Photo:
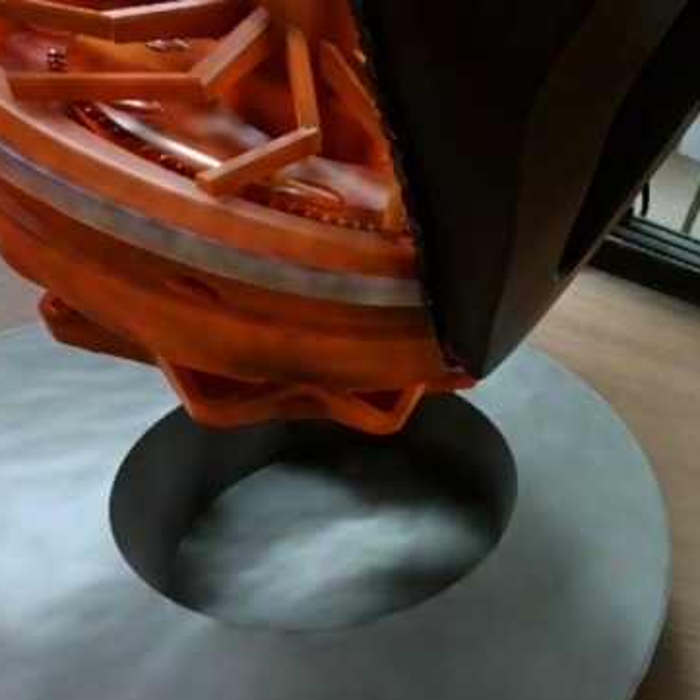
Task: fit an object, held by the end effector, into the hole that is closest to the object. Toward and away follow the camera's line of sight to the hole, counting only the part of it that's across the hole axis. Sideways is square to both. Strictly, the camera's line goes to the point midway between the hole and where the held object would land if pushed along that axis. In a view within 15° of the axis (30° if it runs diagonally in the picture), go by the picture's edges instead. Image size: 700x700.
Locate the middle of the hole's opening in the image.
(349, 466)
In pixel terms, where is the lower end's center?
(309, 306)
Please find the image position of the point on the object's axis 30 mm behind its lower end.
(313, 50)
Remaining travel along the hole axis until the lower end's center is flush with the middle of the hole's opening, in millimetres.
19.7 mm
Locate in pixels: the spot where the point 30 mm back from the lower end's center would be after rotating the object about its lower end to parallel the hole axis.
(270, 26)
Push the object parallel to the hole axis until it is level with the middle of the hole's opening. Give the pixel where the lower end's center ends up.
(324, 412)
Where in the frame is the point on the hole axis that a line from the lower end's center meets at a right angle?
(338, 362)
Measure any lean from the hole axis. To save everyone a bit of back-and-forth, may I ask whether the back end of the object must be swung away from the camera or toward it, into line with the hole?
Away
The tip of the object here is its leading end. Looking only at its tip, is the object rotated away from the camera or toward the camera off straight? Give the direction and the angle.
Away from the camera, 6°
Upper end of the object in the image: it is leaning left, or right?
right
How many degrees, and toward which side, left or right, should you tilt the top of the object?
6 degrees, left
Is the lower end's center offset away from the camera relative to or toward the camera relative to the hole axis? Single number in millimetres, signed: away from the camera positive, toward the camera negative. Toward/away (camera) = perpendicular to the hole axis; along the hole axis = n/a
13.0
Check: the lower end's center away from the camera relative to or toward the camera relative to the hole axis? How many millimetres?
away, 13.0 mm
